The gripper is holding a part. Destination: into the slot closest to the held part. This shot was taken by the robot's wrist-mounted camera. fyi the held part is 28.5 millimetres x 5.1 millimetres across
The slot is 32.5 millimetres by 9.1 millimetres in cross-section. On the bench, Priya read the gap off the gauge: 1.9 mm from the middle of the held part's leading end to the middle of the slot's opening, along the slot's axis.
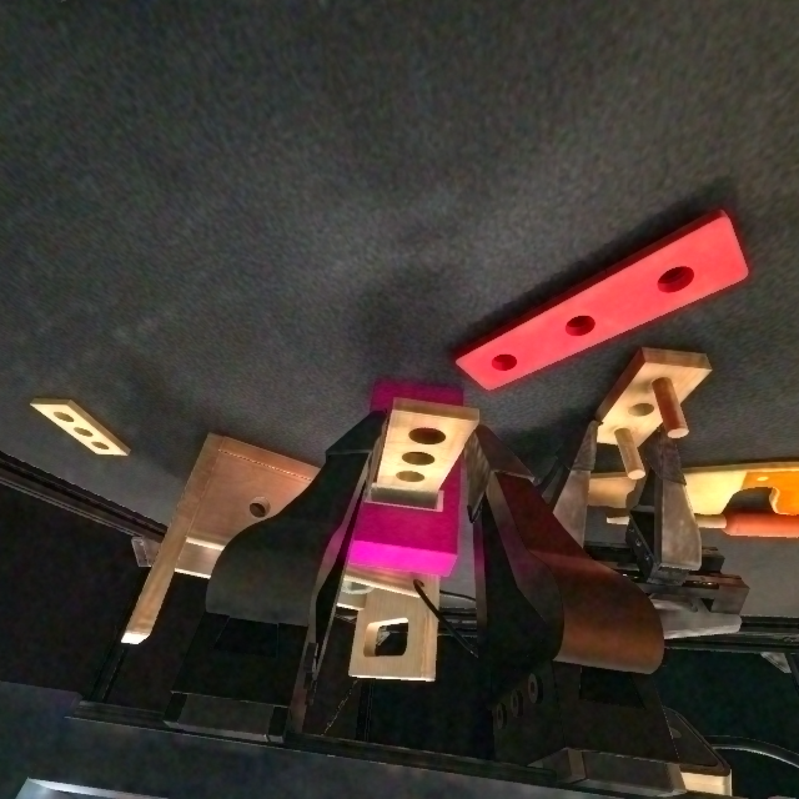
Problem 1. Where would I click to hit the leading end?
(407, 482)
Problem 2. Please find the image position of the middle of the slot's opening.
(402, 495)
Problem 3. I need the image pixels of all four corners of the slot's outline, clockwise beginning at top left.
(369, 482), (438, 491), (437, 509), (366, 500)
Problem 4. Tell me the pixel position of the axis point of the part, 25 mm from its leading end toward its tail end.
(415, 461)
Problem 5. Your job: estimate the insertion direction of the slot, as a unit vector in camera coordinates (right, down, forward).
[-0.01, 0.59, 0.80]
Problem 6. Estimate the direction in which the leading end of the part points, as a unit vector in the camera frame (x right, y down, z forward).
[-0.12, 0.52, 0.85]
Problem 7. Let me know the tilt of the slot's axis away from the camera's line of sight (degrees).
23.2
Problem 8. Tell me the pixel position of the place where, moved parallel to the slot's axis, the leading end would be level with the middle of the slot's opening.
(407, 484)
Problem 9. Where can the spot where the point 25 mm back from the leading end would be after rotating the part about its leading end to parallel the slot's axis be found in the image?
(409, 456)
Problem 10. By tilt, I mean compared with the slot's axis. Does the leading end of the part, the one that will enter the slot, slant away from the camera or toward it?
away
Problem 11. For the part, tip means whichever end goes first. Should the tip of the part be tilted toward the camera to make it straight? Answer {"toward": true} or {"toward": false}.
{"toward": true}
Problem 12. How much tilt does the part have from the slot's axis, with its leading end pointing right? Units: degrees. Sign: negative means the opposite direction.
-6.4
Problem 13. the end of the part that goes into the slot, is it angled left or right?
left
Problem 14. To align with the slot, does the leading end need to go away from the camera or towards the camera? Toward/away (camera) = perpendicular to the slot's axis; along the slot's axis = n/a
Towards
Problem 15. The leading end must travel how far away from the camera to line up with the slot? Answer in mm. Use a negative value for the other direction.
-6
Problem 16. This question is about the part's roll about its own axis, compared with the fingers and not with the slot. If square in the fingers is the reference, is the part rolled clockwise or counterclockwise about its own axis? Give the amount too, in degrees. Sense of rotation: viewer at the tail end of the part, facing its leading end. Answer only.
1.3 degrees counterclockwise
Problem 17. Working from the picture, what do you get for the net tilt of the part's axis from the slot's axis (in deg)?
7.9
